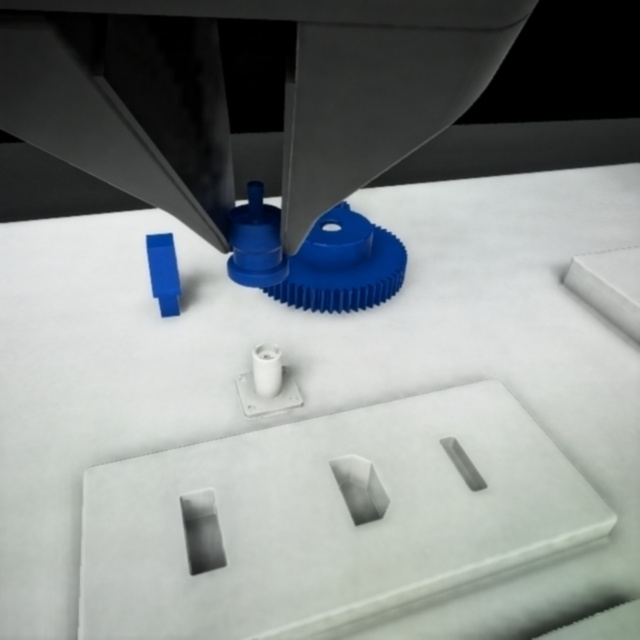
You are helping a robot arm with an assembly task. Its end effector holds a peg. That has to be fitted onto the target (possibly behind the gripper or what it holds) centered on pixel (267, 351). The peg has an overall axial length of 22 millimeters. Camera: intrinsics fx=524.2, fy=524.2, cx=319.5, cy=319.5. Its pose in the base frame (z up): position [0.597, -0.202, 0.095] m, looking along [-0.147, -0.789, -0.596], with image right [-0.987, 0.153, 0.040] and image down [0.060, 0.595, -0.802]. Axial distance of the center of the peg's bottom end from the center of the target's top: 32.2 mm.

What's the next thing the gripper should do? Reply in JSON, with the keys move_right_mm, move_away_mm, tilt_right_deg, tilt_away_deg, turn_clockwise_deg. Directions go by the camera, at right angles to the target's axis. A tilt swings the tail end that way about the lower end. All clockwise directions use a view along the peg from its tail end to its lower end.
{"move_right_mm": 1.6, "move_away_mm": 9.8, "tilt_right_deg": 0, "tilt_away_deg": -2, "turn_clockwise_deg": 0}
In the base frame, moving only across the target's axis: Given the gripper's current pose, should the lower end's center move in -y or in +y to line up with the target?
-y
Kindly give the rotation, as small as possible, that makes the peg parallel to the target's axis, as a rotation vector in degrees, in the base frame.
[-2, 0, 0]
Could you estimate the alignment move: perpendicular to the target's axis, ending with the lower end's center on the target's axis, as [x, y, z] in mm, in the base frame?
[-2.1, -9.8, 0.0]
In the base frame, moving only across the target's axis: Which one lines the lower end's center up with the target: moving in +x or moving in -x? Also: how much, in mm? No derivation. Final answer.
-x, 2.1 mm
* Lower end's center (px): (258, 272)
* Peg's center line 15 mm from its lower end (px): (256, 212)
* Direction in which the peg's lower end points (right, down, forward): [-0.03, 0.82, 0.57]
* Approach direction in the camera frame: [-0.04, 0.80, 0.60]
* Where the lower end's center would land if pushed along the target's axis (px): (262, 374)
